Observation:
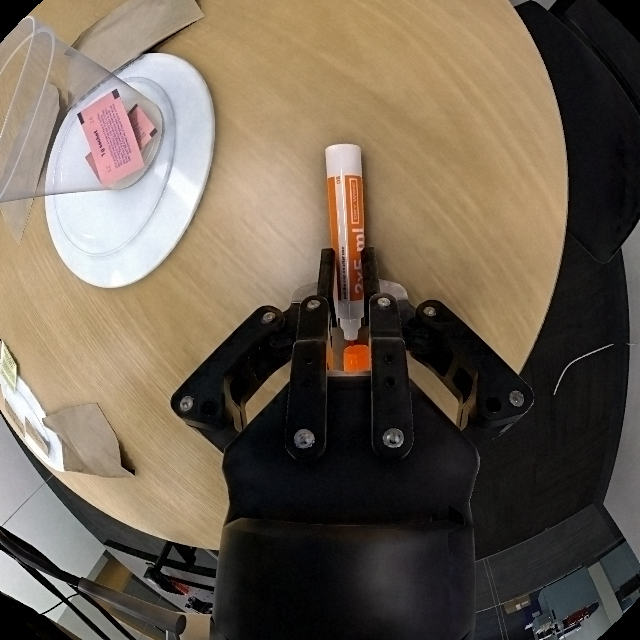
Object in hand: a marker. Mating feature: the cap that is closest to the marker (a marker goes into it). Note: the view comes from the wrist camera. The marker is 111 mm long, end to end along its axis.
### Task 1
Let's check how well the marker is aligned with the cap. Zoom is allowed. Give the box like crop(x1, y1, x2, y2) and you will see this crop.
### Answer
crop(300, 260, 400, 360)
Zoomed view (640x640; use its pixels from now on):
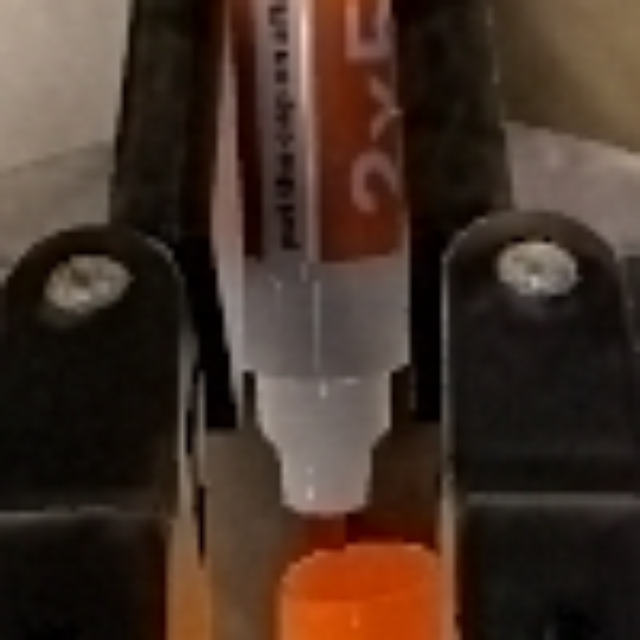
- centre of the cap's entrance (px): (360, 572)
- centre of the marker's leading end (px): (327, 558)
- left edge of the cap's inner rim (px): (289, 582)
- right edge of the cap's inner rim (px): (431, 562)
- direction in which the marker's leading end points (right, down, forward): [0.05, 0.96, 0.29]
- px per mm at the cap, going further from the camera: 4.2
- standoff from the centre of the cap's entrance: 2 mm
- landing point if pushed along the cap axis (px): (329, 575)

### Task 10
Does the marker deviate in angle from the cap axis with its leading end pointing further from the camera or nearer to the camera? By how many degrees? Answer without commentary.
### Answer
0°

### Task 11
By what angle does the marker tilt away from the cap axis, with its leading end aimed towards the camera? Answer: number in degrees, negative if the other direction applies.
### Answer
0

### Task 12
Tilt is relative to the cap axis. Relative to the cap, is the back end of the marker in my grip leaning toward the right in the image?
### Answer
Yes

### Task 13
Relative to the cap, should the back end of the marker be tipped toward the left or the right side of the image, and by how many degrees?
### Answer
Toward the left side, 6 degrees

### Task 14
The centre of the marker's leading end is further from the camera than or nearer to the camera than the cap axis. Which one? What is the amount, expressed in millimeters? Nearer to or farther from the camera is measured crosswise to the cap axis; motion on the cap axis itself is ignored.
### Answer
0 mm
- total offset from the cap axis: 3 mm
